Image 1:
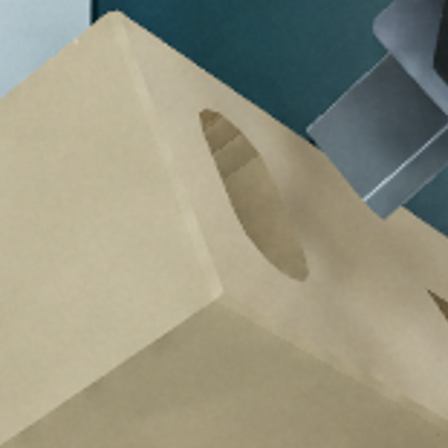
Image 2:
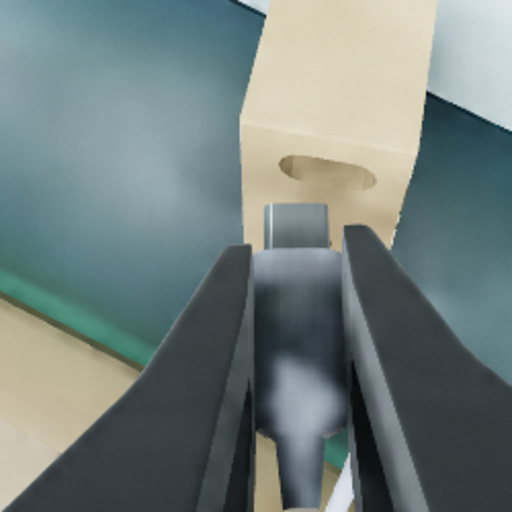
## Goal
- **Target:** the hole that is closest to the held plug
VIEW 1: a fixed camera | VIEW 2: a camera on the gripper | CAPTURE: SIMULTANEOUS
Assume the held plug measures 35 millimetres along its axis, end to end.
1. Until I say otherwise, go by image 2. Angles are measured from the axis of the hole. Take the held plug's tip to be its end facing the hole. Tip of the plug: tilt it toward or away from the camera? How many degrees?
Away, 2°
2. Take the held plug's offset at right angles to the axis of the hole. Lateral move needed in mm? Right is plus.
3 mm
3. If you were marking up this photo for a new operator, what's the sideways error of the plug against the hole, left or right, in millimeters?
Left, 3 mm
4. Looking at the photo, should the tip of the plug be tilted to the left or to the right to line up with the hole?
To the right.
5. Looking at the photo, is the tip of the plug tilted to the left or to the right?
To the left.
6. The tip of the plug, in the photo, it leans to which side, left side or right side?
left
